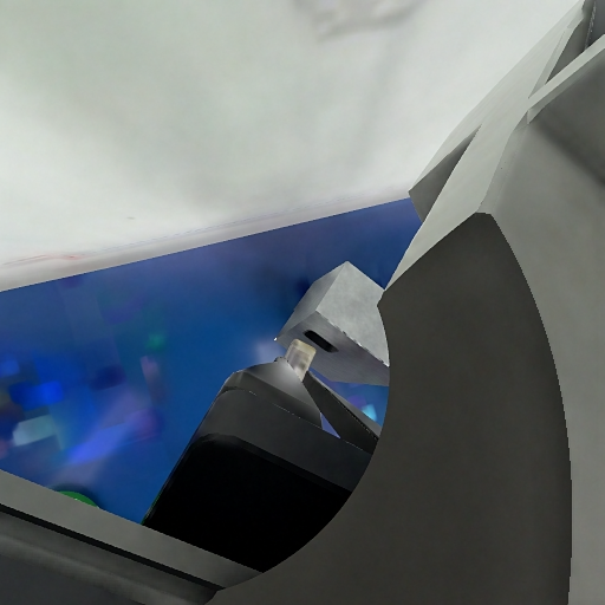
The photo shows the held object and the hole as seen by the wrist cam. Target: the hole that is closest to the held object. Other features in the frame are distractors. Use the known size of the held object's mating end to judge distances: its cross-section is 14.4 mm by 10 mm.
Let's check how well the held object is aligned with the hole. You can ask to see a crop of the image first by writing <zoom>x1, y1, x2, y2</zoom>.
<zoom>260, 260, 380, 380</zoom>
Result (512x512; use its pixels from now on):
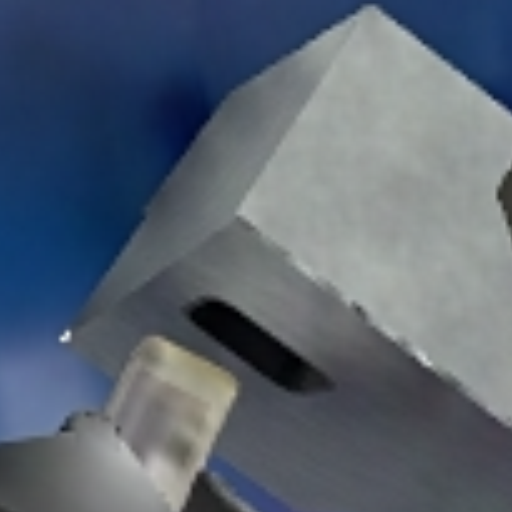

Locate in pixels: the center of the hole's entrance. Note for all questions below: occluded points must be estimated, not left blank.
[255, 347]

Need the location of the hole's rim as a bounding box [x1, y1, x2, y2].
[181, 295, 337, 393]

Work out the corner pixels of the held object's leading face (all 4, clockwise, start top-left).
[149, 325], [246, 376], [227, 387], [137, 340]

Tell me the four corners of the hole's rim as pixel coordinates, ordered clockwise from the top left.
[181, 314], [217, 295], [337, 384], [288, 393]

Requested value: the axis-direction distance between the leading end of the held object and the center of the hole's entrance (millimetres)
6.4 mm

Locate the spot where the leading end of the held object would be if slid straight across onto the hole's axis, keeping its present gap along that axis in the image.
[231, 387]

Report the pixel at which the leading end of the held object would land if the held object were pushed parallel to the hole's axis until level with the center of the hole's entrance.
[214, 318]

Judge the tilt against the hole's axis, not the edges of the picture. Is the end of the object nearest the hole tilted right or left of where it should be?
left

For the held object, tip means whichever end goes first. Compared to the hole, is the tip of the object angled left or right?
Left.

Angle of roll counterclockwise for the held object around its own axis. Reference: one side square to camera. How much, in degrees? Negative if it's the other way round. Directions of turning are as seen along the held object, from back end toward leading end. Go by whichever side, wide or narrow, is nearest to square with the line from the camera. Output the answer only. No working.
-7
